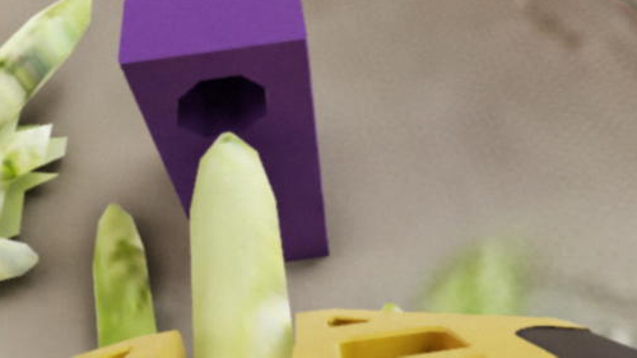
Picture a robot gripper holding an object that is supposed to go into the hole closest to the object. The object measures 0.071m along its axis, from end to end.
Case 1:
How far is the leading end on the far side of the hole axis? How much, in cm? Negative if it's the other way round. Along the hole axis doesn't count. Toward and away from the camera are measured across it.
-0.53
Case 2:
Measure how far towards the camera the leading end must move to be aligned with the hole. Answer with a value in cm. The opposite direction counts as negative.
-0.53
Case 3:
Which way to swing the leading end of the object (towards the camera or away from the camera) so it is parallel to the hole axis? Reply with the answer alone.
Away
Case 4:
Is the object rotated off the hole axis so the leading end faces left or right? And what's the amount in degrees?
Left, 2 degrees
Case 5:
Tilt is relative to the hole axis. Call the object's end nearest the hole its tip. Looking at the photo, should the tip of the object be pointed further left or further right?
It should be pointed further right.
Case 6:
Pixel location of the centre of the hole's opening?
(222, 108)
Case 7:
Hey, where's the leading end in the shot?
(226, 135)
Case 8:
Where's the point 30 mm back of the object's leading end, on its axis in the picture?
(240, 314)
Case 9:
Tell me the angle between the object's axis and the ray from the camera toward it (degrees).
55 degrees
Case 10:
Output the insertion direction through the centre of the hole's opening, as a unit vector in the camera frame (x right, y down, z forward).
[-0.12, -0.79, 0.60]
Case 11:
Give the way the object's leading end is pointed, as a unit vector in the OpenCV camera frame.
[-0.13, -0.86, 0.50]
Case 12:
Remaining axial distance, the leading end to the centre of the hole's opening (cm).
1.11 cm
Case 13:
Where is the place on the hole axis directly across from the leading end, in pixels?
(223, 156)
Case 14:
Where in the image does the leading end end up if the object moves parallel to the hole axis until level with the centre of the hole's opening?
(224, 86)
